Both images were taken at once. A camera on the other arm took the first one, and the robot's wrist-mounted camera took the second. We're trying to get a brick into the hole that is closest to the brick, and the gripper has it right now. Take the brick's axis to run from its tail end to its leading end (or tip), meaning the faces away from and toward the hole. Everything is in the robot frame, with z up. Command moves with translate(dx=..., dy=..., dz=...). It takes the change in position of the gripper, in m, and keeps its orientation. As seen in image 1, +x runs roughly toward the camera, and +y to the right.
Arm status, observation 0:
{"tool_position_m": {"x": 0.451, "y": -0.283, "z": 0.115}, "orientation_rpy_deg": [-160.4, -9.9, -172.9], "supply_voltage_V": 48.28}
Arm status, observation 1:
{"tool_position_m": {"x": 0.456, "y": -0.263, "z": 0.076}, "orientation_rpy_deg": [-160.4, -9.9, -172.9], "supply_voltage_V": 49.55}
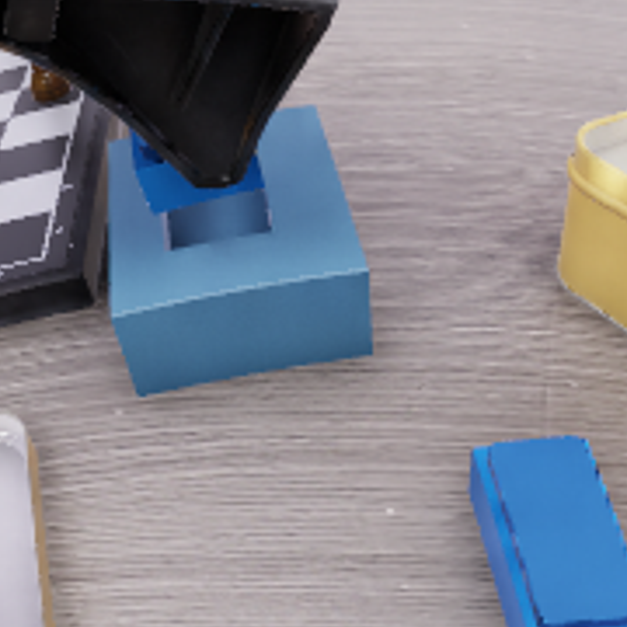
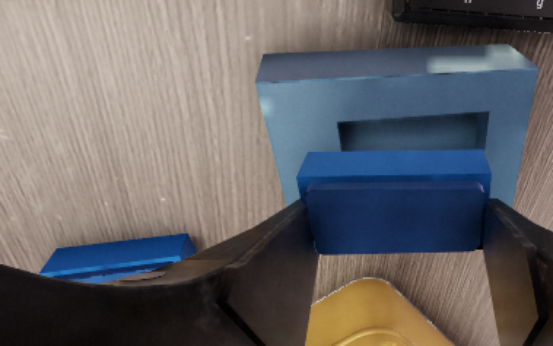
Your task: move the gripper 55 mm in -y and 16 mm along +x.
translate(dx=0.016, dy=-0.055, dz=0.000)
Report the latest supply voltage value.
49.55 V
